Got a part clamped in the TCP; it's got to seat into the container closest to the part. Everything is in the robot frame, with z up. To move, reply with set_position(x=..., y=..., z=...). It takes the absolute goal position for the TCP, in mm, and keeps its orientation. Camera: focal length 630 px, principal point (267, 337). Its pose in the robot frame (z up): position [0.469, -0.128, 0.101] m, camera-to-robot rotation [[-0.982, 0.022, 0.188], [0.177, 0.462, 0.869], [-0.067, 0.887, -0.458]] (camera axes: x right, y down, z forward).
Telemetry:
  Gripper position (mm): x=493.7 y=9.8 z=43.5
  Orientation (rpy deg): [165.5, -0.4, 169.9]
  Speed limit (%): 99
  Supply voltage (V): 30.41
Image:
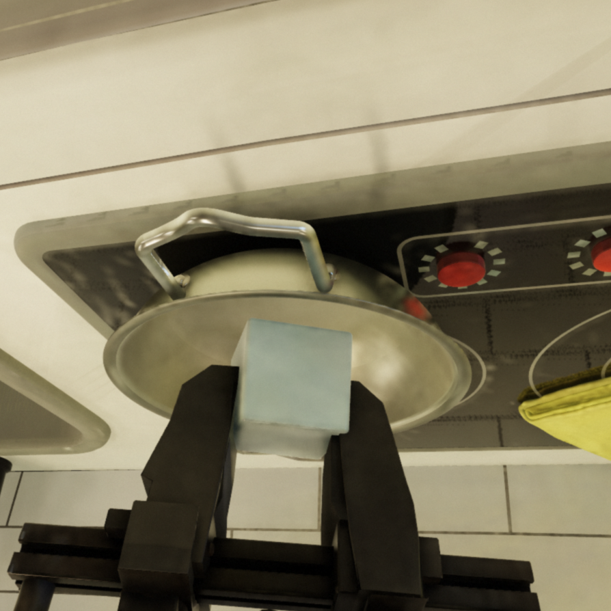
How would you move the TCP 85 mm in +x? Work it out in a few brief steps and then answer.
Now at x=493.7 y=9.8 z=43.5
Move by x=85.0 y=0.0 z=0.0
x: 493.7 + 85.0 = 578.7
y: 9.8 + 0.0 = 9.8
z: 43.5 + 0.0 = 43.5
Final answer: set_position(x=578.7, y=9.8, z=43.5)
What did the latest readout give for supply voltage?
30.41 V
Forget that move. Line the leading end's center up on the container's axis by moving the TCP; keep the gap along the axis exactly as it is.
set_position(x=498.9, y=36.6, z=43.5)
